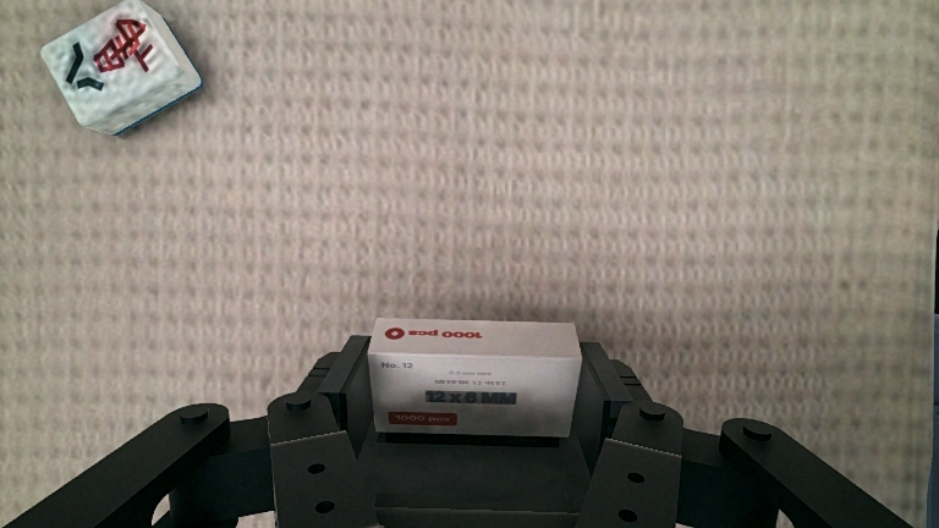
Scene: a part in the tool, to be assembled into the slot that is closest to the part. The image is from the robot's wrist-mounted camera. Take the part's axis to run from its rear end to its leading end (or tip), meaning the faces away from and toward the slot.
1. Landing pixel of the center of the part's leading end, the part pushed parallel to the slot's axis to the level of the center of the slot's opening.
(471, 436)
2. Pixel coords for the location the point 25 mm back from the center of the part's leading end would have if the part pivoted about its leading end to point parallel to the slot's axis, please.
(474, 337)
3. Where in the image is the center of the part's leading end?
(472, 415)
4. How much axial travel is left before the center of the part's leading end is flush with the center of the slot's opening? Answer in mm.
7.2 mm
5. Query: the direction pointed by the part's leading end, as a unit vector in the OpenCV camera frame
[-0.02, 0.85, 0.53]
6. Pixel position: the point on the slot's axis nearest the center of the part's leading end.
(473, 408)
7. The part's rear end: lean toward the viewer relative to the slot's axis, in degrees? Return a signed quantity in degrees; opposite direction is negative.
+16
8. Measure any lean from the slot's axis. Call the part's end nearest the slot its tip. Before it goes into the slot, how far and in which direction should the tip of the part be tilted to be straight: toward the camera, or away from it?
16° toward the camera
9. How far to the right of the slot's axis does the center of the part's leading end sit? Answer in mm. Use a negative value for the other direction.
-0.2
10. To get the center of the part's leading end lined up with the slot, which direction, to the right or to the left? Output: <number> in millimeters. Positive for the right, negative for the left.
+0.2
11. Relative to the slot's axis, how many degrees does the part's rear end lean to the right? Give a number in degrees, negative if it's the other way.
0
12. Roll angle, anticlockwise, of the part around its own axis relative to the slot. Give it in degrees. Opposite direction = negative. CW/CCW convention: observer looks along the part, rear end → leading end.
0
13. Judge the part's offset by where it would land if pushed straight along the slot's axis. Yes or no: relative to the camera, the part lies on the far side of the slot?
No
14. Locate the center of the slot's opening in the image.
(472, 429)
